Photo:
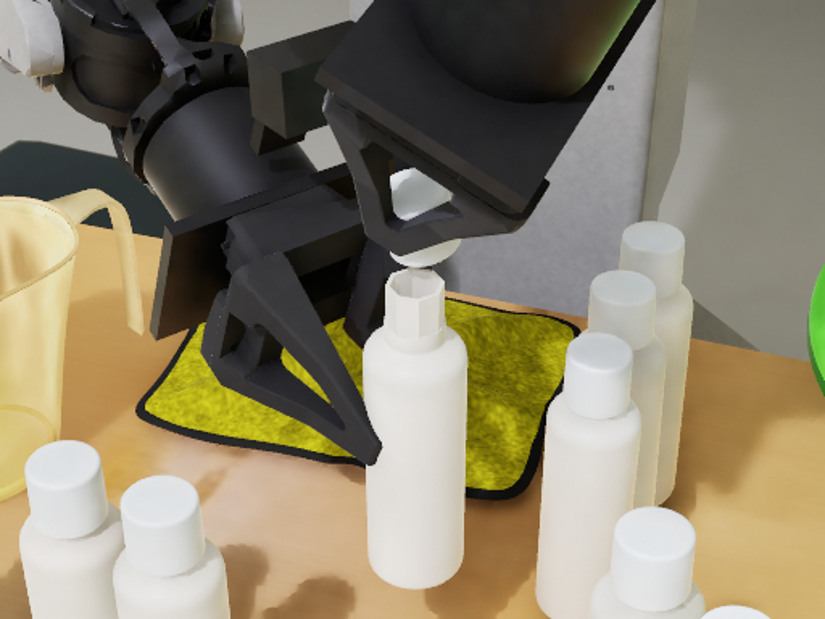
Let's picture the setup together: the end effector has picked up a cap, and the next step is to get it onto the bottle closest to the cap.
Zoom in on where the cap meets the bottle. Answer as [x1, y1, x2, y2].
[270, 110, 480, 320]
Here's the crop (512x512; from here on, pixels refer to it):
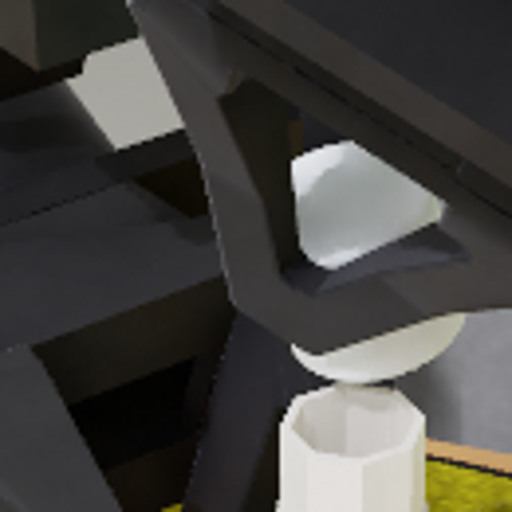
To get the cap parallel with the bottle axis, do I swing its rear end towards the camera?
no
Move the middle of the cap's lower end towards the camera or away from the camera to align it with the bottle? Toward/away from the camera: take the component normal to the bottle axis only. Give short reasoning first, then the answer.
Lower end at [378, 320], bottle at [352, 422]
Gap along the axis ≈ 9.2 mm
Pushed straight on, it lands at [378, 375]
Its miss has a component of 46.7 px away from the camera
Scale that way ≈ 4.04 px/mm
Offset = 46.7 / 4.04 = 11.6 mm
=> towards
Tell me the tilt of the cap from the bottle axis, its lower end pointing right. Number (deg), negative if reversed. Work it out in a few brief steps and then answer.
Lower end at [378, 320]
20 mm back along its center line: [344, 213]
If it were straight, that would be at [379, 196]
The difference has a component of 34.4 px left
At about 7.44 px/mm, that's 34.4 / 7.44 = 4.6 mm
Its rear end leans asin(4.6 / 20) = 13° that way, so its lower end points right
=> +13
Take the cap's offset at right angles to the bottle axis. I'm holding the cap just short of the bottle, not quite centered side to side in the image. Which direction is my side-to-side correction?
Leftward.
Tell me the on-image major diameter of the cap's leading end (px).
182
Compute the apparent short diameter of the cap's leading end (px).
117
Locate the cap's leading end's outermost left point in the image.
[290, 336]
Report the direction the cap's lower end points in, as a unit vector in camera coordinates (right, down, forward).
[0.23, 0.70, 0.68]
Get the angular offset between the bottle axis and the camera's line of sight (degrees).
55
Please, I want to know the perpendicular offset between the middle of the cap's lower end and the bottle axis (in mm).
12.1
